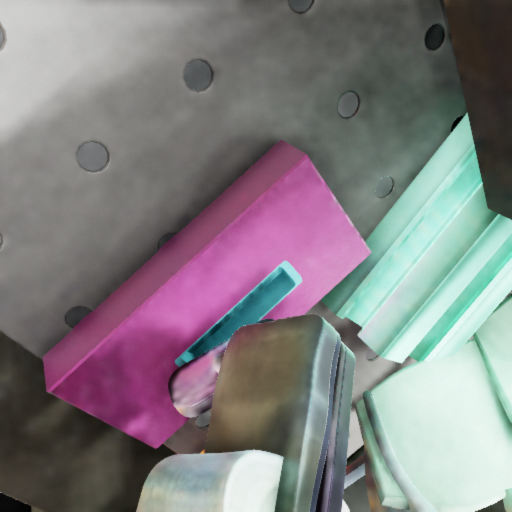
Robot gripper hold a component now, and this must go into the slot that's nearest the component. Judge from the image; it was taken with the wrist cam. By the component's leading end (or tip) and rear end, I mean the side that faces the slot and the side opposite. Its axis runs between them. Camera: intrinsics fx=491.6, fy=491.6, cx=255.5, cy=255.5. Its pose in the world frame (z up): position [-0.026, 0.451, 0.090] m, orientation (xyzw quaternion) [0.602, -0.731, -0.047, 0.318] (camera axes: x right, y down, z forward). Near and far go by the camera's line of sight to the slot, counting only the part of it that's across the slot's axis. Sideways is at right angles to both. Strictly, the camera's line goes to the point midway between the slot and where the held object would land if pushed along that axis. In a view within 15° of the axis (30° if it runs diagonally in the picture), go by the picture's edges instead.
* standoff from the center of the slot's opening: 4.3 mm
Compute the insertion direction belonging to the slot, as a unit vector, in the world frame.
[0.00, 0.00, -1.00]
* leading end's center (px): (222, 348)
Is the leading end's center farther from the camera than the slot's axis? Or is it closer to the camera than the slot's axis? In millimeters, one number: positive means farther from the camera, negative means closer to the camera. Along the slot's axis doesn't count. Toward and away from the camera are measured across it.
0.3
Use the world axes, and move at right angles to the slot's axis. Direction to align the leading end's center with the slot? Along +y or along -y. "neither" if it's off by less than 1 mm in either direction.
-y
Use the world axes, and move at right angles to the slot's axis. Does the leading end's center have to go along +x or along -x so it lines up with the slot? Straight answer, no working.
+x
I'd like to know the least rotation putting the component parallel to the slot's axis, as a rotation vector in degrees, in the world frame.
[4, 2, 0]
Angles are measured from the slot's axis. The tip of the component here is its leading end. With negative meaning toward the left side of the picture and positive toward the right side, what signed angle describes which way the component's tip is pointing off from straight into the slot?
+5°
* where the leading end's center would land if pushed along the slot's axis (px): (215, 337)
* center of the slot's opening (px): (239, 320)
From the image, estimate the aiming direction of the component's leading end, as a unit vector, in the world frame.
[0.03, -0.08, -1.00]
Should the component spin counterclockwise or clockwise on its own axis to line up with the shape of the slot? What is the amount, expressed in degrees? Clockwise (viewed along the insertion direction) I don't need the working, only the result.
12° counterclockwise
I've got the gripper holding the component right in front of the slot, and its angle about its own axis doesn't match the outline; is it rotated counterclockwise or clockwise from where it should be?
It's rotated 12° clockwise from where it should be.
